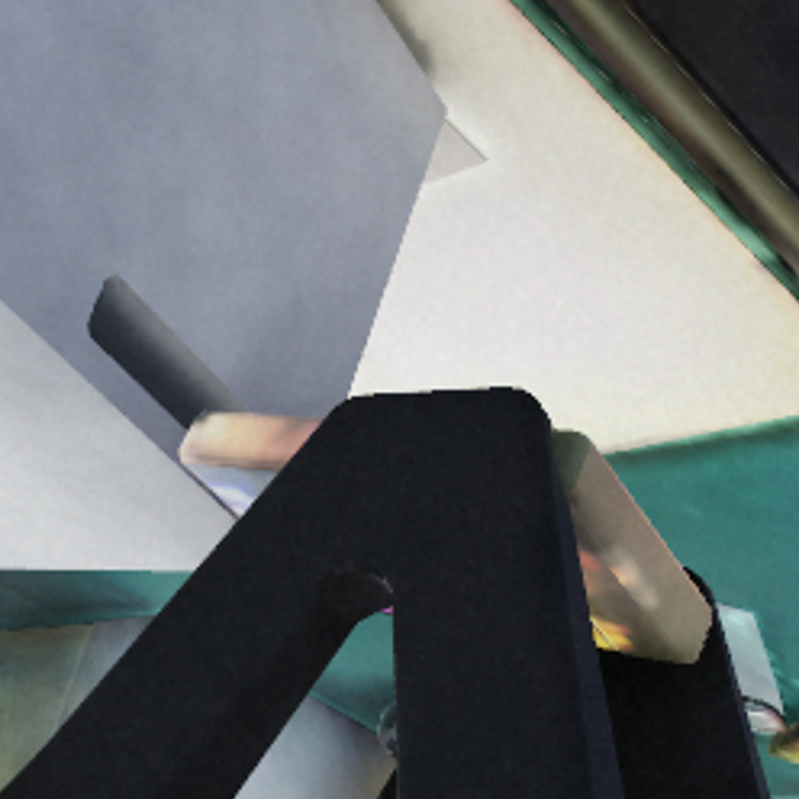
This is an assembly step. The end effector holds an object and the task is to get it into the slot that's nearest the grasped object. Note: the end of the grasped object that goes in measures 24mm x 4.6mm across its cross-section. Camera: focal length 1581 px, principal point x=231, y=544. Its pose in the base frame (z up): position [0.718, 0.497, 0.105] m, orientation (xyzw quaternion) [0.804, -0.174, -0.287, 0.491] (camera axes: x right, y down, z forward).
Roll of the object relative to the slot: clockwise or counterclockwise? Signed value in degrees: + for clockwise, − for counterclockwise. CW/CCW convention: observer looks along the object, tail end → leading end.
0

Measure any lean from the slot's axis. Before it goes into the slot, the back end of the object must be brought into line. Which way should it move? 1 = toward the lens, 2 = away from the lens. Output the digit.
2

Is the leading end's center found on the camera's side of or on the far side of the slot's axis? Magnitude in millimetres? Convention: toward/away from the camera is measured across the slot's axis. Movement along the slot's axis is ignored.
far side, 1.2 mm

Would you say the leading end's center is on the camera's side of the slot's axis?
no

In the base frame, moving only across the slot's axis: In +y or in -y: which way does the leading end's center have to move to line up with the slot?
+y

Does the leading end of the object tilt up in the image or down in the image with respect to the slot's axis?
up

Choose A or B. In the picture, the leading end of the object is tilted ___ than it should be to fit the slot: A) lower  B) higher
B

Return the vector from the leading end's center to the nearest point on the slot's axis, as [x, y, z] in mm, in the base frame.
[0.0, 6.2, -7.9]

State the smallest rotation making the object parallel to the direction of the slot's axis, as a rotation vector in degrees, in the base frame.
[0, 6, 0]

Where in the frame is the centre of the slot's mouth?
x=191, y=392

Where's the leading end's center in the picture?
x=266, y=513

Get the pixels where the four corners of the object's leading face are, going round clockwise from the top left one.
x=194, y=405, x=350, y=563, x=330, y=609, x=168, y=456

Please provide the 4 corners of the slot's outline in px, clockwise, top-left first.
x=110, y=267, x=284, y=446, x=263, y=504, x=83, y=330

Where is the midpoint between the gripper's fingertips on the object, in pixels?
x=535, y=489

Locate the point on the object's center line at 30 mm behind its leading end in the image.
x=602, y=550

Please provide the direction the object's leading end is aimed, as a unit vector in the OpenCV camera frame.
[-0.74, -0.10, 0.67]

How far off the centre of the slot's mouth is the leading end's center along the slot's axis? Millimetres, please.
6.2 mm

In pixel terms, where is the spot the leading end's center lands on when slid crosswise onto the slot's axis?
x=251, y=388

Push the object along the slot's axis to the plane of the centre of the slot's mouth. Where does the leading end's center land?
x=206, y=514
